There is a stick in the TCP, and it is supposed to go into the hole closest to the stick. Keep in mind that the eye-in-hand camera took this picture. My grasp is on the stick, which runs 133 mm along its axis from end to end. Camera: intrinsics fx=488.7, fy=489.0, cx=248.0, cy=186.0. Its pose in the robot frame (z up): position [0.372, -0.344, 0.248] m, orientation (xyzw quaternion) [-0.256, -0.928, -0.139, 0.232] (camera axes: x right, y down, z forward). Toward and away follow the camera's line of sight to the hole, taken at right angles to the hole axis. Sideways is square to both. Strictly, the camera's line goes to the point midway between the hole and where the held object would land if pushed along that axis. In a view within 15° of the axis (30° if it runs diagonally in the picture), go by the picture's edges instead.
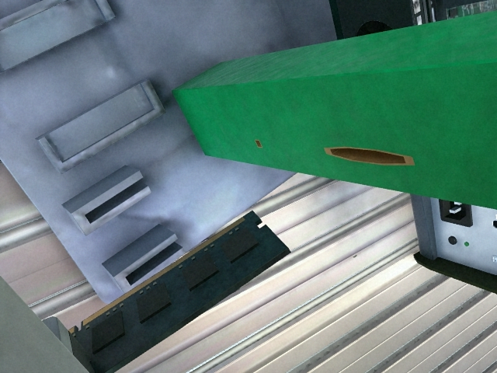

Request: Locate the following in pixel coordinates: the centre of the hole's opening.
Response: [364, 155]

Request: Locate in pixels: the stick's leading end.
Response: [270, 228]

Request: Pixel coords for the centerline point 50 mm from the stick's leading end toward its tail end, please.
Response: [117, 329]

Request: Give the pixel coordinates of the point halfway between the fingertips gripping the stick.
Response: [62, 370]

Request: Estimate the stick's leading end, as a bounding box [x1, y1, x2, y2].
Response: [252, 210, 291, 251]

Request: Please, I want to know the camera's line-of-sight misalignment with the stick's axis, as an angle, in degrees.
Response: 84°

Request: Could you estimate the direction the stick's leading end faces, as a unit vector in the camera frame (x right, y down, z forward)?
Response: [0.83, -0.54, 0.11]

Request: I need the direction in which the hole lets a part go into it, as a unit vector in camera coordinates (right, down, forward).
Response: [0.76, -0.54, 0.36]

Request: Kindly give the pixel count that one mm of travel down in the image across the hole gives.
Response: 3.3

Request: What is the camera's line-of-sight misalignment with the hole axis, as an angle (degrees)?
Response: 56°

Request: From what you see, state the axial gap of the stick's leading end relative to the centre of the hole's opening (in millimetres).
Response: 38 mm

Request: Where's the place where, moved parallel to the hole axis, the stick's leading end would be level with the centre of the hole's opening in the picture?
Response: [361, 158]

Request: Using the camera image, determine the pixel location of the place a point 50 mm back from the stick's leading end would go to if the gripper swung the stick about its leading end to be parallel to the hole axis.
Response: [119, 344]

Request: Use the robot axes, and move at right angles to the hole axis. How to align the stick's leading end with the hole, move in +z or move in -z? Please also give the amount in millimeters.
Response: +z, 2 mm

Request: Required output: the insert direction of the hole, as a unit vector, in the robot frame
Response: [-1.00, 0.00, 0.00]

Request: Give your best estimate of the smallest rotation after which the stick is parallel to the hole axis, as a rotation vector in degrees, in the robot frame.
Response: [0, -14, -4]

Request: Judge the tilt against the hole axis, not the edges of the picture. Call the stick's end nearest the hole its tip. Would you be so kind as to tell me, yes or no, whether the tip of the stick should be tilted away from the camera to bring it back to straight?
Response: Yes

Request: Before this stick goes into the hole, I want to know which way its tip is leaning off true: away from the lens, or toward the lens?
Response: Toward the lens

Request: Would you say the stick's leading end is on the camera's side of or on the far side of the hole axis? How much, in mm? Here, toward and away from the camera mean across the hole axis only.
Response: Far side, 3 mm

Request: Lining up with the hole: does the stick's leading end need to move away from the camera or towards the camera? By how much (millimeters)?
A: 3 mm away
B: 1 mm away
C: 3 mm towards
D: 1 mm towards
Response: C

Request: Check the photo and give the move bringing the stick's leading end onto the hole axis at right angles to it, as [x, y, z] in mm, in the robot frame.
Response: [0.0, -1.4, 2.1]
